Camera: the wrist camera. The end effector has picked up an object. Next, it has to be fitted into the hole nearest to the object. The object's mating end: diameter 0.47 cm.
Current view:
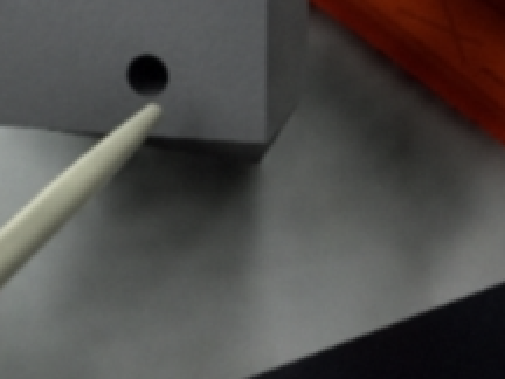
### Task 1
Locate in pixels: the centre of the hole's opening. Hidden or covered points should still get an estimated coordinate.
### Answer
[147, 75]

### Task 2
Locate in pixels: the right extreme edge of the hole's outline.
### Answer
[168, 77]

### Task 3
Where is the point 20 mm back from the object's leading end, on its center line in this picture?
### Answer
[105, 159]

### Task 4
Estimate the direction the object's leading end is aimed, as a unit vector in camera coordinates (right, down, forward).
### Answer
[0.44, -0.31, 0.84]

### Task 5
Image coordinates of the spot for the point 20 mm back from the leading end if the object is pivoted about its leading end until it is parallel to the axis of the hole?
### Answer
[118, 147]

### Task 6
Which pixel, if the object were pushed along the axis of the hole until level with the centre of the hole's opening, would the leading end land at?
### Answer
[169, 98]

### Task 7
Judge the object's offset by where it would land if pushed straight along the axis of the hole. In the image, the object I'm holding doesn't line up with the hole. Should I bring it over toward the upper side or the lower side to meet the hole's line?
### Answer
upper

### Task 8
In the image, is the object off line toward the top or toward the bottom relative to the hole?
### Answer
Toward the bottom

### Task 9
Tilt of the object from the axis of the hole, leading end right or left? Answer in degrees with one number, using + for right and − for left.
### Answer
+5

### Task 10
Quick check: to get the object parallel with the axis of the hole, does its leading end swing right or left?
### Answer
left

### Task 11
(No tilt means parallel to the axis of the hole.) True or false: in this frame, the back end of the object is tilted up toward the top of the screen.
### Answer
False
